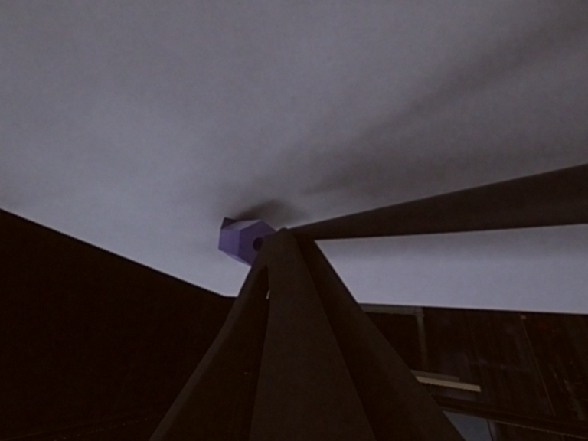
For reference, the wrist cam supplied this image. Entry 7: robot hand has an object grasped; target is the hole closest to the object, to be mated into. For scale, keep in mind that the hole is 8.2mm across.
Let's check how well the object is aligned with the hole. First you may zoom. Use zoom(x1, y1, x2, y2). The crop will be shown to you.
zoom(210, 180, 310, 280)
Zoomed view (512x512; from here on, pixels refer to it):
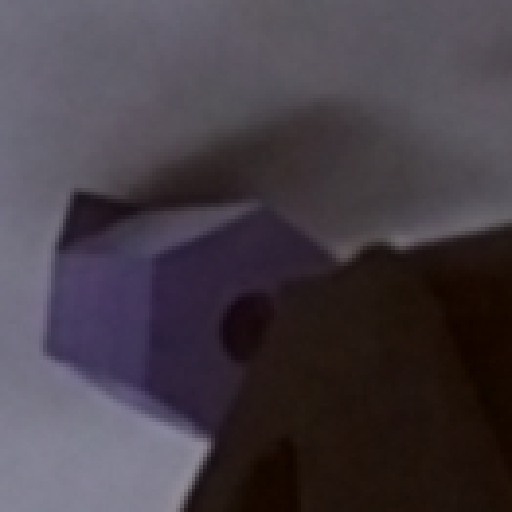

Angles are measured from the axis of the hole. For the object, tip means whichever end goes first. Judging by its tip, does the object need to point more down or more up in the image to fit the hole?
up

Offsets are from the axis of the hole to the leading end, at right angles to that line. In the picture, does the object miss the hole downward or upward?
It misses upward in the picture.

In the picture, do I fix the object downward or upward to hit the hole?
Fix it downward in the picture.

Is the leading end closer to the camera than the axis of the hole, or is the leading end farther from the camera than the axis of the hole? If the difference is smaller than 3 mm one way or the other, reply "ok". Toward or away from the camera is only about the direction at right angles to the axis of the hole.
Closer
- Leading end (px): (287, 297)
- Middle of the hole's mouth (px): (256, 330)
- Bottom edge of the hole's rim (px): (250, 369)
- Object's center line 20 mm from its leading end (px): (391, 283)
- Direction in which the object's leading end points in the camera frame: [-0.50, 0.12, 0.86]
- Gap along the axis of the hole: 16.9 mm
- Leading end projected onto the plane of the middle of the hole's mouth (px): (223, 290)
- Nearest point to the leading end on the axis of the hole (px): (324, 342)
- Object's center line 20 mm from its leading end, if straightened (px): (391, 308)
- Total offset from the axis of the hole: 5.6 mm
